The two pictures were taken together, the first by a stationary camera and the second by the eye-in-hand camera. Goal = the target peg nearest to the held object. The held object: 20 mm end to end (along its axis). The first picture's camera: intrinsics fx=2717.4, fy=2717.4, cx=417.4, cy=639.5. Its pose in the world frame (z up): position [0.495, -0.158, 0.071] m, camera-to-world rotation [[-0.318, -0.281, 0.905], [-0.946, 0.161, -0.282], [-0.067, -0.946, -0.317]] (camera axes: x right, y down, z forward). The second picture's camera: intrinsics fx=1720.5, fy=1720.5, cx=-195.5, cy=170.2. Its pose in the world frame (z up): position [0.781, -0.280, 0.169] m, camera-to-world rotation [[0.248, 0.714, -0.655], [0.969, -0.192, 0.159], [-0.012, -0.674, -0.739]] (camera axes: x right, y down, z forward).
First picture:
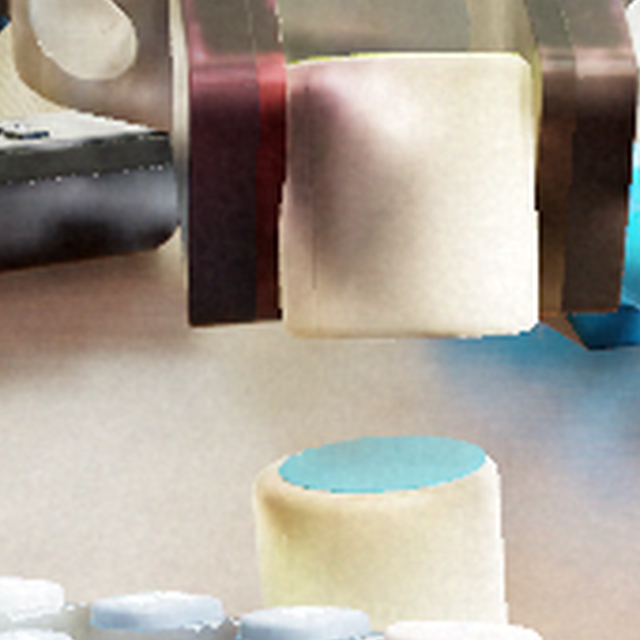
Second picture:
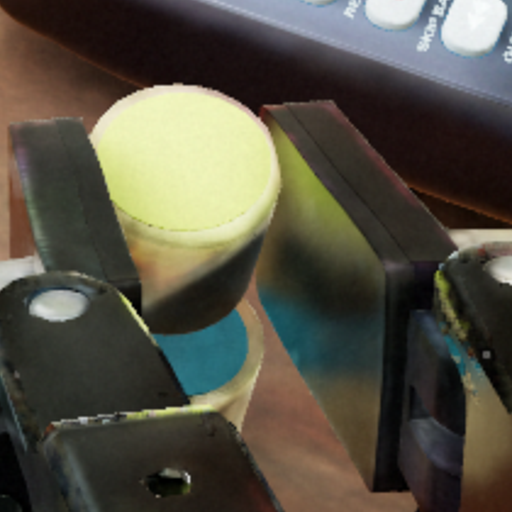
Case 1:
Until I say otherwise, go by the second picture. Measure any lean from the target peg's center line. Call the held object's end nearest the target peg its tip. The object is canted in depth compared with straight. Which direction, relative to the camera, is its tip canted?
Away from the camera

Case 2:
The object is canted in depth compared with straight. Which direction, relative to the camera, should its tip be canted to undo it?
Toward the camera
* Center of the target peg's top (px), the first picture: [373, 464]
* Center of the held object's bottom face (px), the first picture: [410, 333]
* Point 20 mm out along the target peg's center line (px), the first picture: [353, 194]
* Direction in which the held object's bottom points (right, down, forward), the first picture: [0.03, 0.99, 0.15]
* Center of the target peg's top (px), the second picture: [180, 326]
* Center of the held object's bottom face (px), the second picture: [161, 260]
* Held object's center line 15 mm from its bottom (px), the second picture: [178, 183]
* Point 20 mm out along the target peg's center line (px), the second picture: [210, 204]
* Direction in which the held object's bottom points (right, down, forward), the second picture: [0.06, 0.54, 0.84]
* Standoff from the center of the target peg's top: 9.8 mm
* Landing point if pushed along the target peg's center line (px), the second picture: [148, 317]
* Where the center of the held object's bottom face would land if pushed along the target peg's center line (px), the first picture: [419, 465]

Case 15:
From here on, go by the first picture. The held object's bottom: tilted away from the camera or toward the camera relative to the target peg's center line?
Toward

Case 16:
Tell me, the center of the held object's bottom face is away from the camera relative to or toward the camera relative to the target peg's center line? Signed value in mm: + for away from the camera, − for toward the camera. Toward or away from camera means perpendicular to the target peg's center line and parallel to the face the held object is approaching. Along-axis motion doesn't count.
-1.1

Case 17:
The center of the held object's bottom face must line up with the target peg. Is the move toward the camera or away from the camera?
Away
